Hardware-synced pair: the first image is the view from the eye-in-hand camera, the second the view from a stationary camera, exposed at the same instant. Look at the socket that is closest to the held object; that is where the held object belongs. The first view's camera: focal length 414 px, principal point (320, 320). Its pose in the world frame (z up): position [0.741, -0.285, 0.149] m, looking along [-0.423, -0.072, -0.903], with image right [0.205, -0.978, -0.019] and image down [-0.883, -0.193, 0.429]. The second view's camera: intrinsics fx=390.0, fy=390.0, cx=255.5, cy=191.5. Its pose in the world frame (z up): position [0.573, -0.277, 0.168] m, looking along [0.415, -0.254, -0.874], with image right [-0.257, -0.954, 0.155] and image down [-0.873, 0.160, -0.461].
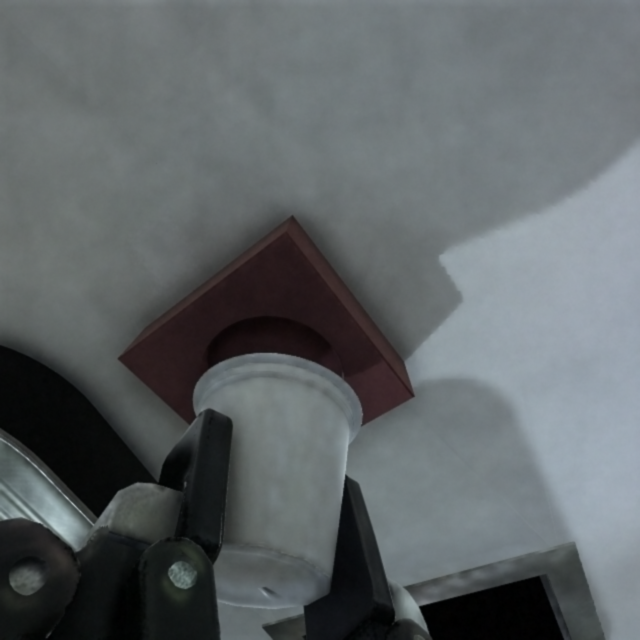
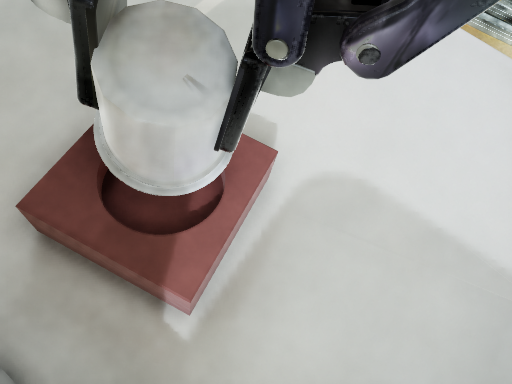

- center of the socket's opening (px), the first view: (271, 381)
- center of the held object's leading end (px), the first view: (278, 410)
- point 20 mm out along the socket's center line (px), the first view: (264, 416)
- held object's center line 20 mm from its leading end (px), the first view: (267, 471)
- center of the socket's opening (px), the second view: (162, 176)
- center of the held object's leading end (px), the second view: (167, 129)
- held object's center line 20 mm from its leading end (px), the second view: (167, 105)
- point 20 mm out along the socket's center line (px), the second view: (160, 149)
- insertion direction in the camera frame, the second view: [-0.15, 0.46, 0.87]
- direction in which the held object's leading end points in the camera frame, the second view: [-0.21, 0.24, 0.95]
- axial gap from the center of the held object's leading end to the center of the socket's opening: 23 mm
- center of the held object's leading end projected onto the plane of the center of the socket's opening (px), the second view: (170, 163)
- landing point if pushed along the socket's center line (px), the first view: (285, 369)
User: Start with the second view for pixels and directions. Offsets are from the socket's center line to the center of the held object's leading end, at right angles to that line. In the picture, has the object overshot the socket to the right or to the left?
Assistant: It has overshot to the right.
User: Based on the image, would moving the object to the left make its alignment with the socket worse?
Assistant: No
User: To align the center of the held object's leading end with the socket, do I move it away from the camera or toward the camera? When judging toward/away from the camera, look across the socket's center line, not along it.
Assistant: toward
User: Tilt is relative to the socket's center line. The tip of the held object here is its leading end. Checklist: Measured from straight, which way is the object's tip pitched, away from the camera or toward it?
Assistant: The tip is pitched 14° away from the camera.
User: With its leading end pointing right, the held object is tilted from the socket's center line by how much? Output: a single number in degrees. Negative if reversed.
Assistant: -1
